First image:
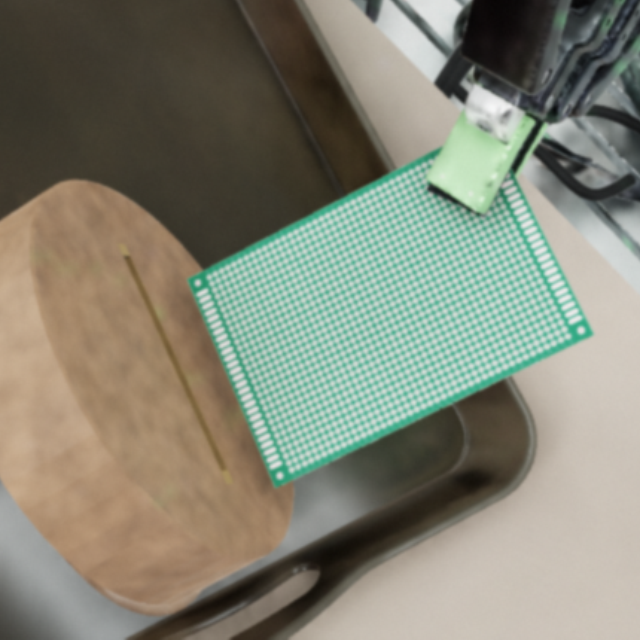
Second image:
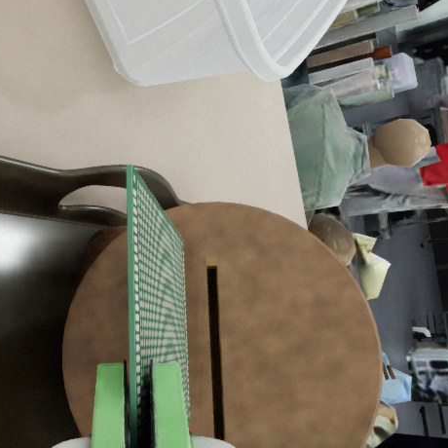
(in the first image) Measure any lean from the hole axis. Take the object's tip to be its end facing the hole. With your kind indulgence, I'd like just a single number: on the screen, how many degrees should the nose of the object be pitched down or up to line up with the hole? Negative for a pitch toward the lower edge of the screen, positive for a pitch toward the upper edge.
-3°

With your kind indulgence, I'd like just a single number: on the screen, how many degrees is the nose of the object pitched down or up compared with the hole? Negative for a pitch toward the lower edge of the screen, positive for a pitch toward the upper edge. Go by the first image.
+3°

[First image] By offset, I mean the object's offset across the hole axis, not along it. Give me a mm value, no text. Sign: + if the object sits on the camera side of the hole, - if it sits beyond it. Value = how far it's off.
-10.3

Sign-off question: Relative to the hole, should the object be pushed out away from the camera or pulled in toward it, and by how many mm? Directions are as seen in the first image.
In toward the camera, 10.3 mm

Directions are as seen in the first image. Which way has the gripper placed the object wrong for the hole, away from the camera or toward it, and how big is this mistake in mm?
Away from the camera, 10.3 mm.

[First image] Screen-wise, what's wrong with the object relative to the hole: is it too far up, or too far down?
It's too far down on the screen.

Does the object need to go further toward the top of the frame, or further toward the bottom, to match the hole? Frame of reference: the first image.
Further toward the top

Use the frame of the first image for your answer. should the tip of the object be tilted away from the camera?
yes

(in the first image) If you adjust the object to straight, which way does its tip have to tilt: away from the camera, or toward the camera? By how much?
Away from the camera, 5 degrees
